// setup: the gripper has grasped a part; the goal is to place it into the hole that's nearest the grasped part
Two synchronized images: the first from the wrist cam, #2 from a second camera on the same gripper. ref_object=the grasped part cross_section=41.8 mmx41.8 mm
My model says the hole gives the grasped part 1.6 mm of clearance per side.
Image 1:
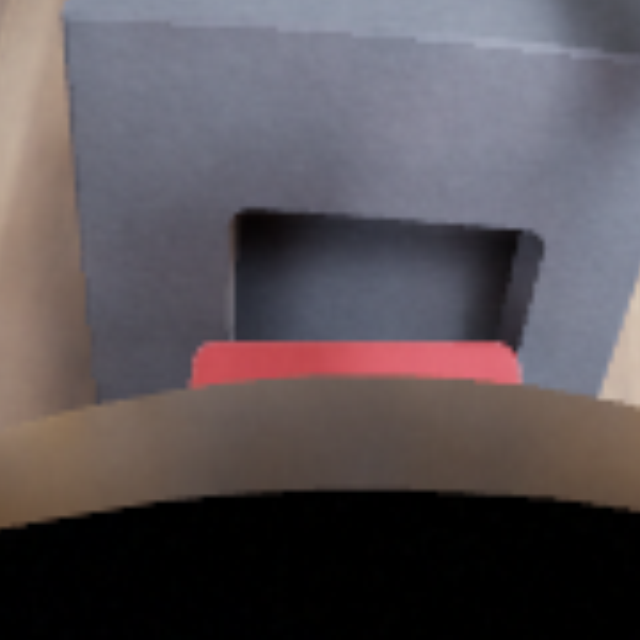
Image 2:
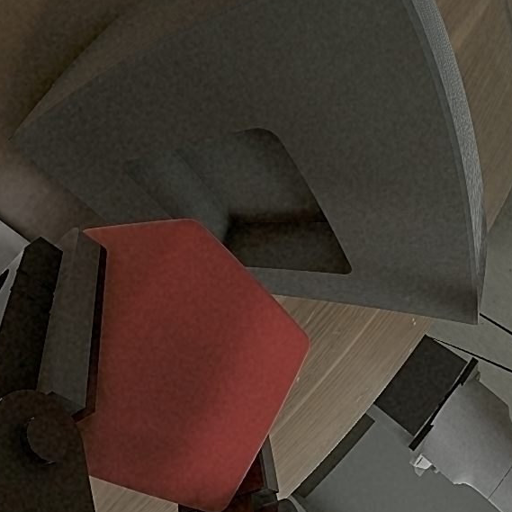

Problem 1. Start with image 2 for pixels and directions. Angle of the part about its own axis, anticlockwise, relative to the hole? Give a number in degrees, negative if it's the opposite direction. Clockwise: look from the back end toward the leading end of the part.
4

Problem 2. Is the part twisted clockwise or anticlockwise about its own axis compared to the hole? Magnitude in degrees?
4 deg anticlockwise

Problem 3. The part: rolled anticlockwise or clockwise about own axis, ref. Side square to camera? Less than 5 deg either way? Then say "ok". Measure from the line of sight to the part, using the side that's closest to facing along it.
clockwise

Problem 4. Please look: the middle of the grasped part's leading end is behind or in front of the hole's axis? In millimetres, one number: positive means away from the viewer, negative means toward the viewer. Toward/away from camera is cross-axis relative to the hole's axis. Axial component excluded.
-1.9

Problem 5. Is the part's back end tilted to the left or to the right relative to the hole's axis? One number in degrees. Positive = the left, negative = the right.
2

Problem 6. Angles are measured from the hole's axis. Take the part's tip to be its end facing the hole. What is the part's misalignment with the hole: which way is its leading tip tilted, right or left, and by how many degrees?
Right, 2 degrees

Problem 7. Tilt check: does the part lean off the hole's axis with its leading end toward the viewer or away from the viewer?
toward

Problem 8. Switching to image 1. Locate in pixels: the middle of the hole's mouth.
(374, 333)

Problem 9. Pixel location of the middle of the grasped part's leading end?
(354, 430)

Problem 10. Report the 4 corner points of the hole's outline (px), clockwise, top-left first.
(228, 207), (549, 232), (494, 440), (225, 422)

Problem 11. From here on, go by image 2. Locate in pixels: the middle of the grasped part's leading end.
(196, 276)

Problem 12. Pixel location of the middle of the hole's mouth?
(237, 214)

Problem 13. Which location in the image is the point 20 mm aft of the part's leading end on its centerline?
(151, 358)

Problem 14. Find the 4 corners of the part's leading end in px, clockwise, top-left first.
(83, 225), (196, 211), (316, 338), (195, 311)

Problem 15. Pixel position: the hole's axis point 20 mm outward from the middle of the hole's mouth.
(203, 284)

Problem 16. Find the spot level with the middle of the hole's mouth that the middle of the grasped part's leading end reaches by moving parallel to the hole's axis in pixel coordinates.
(230, 206)

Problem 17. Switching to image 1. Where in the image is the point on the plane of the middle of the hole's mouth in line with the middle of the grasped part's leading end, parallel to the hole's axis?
(355, 332)
